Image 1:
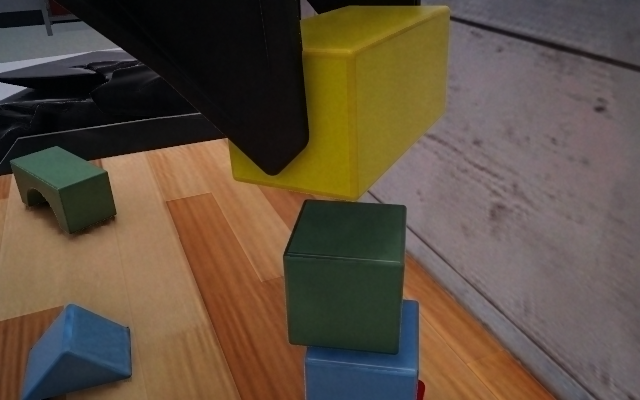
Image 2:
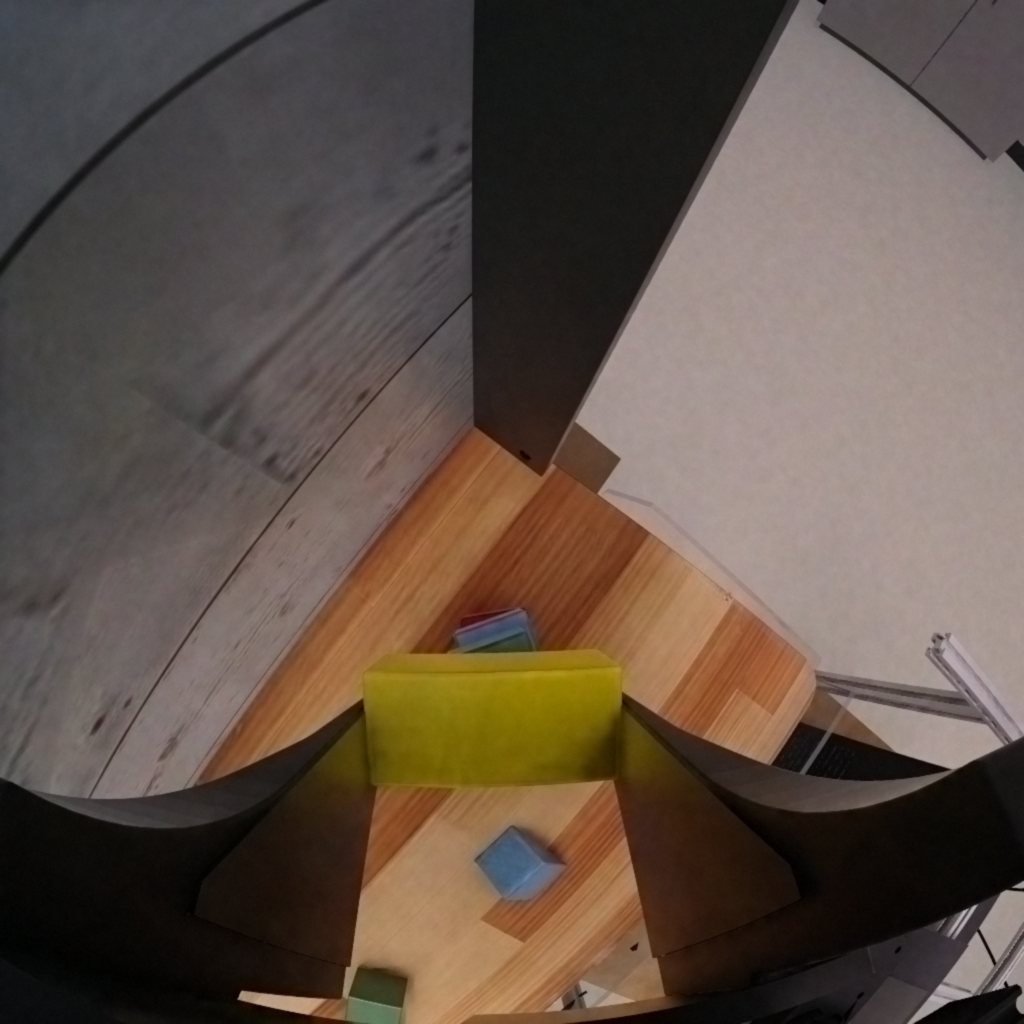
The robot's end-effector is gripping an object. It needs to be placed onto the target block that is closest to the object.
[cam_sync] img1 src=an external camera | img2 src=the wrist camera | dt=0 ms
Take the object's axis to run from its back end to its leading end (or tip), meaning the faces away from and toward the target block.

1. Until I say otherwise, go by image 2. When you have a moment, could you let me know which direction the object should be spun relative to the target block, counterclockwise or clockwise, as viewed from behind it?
Counterclockwise
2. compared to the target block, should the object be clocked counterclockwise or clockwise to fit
counterclockwise
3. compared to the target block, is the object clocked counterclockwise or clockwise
clockwise
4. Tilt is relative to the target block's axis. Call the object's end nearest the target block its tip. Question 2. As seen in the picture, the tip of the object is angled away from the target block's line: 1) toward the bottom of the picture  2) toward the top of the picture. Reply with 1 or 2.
2
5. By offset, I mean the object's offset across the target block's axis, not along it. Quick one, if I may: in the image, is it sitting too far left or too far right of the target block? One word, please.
left
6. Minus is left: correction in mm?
2.7 mm
